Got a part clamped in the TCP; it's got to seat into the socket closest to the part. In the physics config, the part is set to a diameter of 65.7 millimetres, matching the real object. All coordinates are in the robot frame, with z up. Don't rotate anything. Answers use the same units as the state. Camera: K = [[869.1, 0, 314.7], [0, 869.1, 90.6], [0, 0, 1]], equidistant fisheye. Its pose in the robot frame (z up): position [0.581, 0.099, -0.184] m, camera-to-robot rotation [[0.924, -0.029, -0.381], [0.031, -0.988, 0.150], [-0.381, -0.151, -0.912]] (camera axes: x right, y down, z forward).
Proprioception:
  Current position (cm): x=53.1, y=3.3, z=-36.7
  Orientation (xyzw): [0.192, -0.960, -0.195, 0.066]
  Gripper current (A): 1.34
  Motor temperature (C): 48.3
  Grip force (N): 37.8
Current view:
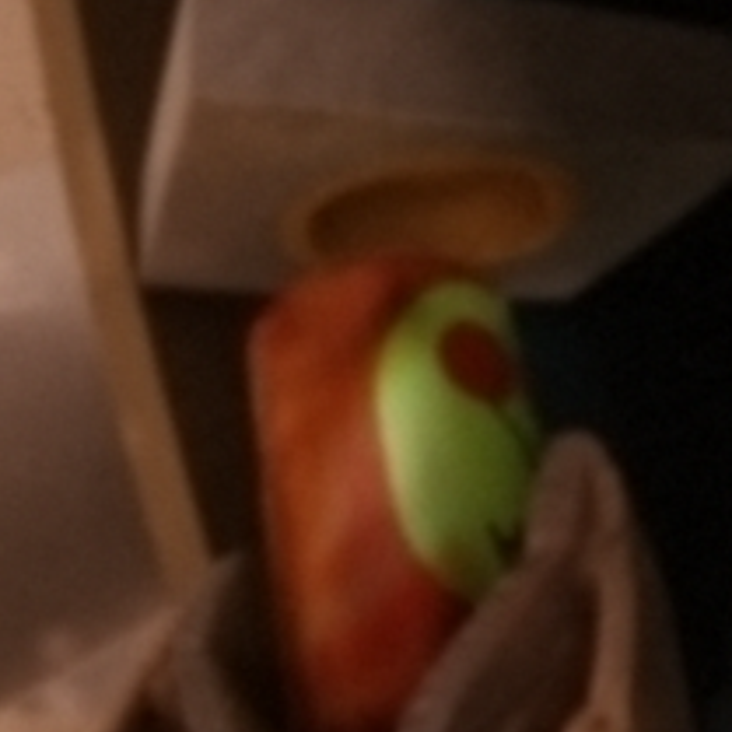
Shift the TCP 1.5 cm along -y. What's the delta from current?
x=0.0, y=-1.5, z=0.0
